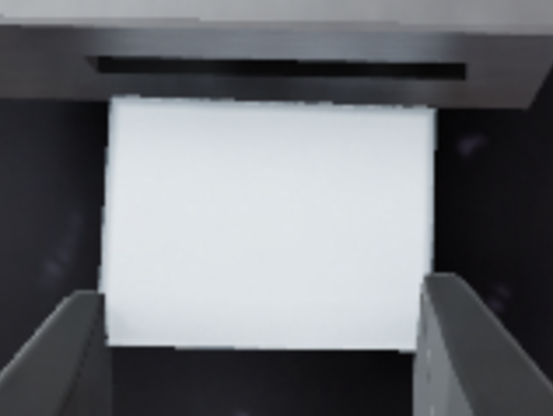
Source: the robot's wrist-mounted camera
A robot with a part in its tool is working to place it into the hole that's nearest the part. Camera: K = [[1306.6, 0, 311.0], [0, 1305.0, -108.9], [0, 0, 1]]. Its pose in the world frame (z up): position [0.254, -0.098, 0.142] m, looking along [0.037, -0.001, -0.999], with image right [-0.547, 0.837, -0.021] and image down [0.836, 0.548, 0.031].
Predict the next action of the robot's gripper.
Swing the part's back end 13 degrees toward the camera, pivoting on its leading end. Turn it 9 degrees counterclockwise, as seen from its back end. Move the part 6 mm toward the camera. Then push it straight in.
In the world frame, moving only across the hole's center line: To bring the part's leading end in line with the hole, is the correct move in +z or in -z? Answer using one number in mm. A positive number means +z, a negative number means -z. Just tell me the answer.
+6
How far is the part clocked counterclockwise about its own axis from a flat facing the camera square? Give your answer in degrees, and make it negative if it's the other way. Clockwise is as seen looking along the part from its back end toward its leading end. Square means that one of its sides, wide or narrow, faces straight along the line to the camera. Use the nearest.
-5
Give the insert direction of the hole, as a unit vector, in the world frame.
[-0.78, -0.49, -0.39]
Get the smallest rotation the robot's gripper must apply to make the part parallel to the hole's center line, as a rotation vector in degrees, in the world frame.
[6, -11, 1]
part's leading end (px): (274, 102)
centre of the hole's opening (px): (278, 68)
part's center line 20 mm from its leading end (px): (264, 345)
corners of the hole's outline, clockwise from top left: (82, 55), (472, 63), (466, 80), (96, 72)
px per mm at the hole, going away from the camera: 2.8
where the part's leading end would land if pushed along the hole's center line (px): (274, 84)
